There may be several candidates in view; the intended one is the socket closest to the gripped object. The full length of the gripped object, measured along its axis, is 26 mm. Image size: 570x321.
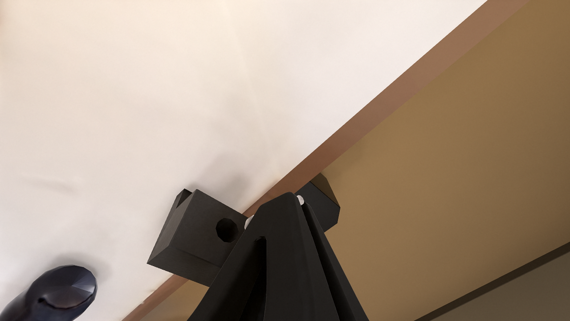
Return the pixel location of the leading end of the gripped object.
[248, 228]
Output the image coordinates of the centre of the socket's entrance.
[227, 230]
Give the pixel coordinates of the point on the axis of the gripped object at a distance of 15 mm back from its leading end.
[275, 213]
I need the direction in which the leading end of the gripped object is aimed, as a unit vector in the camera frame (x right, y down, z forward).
[-0.67, 0.50, 0.55]
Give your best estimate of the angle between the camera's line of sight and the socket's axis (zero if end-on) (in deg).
38
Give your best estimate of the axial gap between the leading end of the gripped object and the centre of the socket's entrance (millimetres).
18.1
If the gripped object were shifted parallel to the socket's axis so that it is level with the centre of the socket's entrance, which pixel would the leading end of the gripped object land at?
[222, 244]
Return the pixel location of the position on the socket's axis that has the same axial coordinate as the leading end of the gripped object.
[252, 213]
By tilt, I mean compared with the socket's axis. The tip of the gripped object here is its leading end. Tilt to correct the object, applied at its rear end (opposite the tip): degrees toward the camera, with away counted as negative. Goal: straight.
-2°
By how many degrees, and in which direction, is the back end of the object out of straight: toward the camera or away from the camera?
2°, toward the camera
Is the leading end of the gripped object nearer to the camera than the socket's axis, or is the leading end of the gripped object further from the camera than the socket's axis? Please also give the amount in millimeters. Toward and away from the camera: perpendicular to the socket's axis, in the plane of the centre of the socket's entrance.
5.6 mm nearer
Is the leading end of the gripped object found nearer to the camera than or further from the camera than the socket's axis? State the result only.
Nearer
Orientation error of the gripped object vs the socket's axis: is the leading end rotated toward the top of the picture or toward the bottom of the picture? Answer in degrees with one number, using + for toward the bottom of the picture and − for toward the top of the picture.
-1
